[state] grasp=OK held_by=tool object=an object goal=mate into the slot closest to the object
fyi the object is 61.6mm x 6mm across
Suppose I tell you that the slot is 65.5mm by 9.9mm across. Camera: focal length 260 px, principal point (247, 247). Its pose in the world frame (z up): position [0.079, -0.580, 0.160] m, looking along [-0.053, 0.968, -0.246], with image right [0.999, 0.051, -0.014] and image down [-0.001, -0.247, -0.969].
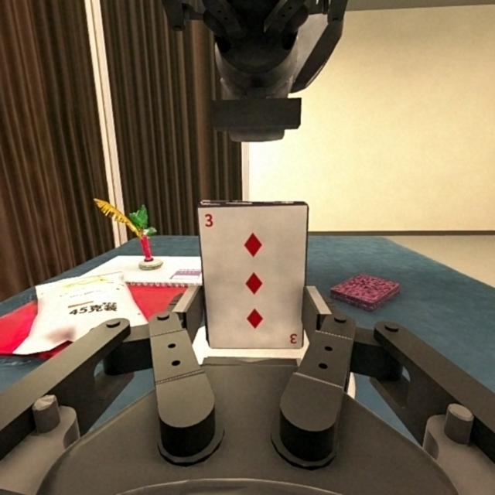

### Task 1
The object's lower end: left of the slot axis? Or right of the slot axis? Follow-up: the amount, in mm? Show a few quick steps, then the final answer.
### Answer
Leading end at (254, 346), slot at (255, 361)
Gap along the axis ≈ 14.3 mm
Pushed straight in, it lands at (254, 365)
Its miss has a component of 0.8 px left
Scale that way ≈ 1.53 px/mm
Offset = 0.8 / 1.53 = 0.5 mm
So: Left, 0.5 mm
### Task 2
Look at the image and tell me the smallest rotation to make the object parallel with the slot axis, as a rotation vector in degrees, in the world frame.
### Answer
[-3, 0, 0]
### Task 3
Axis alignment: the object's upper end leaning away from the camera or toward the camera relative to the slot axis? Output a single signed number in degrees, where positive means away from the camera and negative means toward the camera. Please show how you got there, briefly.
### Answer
Leading end at (254, 346)
50 mm back along its center line: (253, 273)
If it were straight, that would be at (253, 271)
The difference has a component of 1.4 px toward the camera
At about 0.58 px/mm, that's 1.4 / 0.58 = 2.4 mm
Its upper end leans asin(2.4 / 50) = 3° that way, so its leading end points away from the camera
So: -3
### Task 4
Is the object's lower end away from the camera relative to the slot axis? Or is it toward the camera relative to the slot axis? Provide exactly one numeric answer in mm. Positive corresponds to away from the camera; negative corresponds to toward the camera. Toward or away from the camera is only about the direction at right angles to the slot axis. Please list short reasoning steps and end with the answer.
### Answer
Leading end at (254, 346), slot at (255, 361)
Gap along the axis ≈ 14.3 mm
Pushed straight in, it lands at (254, 365)
Its miss has a component of 3.7 px toward the camera
Scale that way ≈ 1.04 px/mm
Offset = 3.7 / 1.04 = 3.6 mm
So: -3.6
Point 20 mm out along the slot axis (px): (254, 335)
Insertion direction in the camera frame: [0.01, 0.97, 0.25]
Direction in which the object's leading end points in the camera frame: [0.02, 0.96, 0.29]
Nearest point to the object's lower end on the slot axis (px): (254, 342)
